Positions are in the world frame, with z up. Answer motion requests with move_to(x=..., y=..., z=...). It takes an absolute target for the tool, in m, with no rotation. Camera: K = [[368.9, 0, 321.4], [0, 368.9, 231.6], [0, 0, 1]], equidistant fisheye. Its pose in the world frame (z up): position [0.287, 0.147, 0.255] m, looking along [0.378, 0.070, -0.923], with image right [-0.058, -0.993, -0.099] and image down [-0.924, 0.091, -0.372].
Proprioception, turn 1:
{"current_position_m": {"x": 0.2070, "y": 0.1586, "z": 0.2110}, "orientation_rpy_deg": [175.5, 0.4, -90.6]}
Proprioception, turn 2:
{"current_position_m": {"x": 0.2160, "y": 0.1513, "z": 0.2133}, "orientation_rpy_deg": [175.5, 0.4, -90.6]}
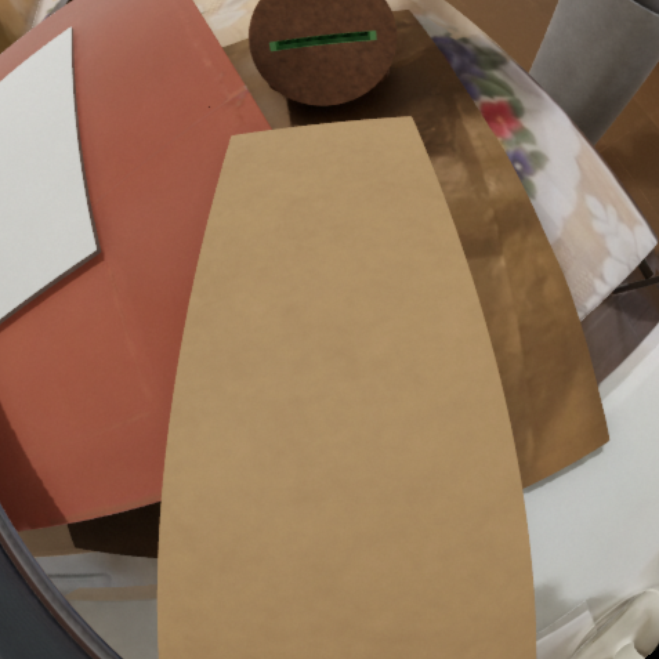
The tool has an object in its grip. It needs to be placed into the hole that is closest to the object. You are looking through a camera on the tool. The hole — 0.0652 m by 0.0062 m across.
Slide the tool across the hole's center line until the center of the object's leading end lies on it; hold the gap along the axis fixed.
move_to(x=0.2140, y=0.1517, z=0.2090)

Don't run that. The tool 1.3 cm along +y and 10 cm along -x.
move_to(x=0.1160, y=0.1643, z=0.2133)

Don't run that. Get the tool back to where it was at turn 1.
move_to(x=0.2070, y=0.1586, z=0.2110)
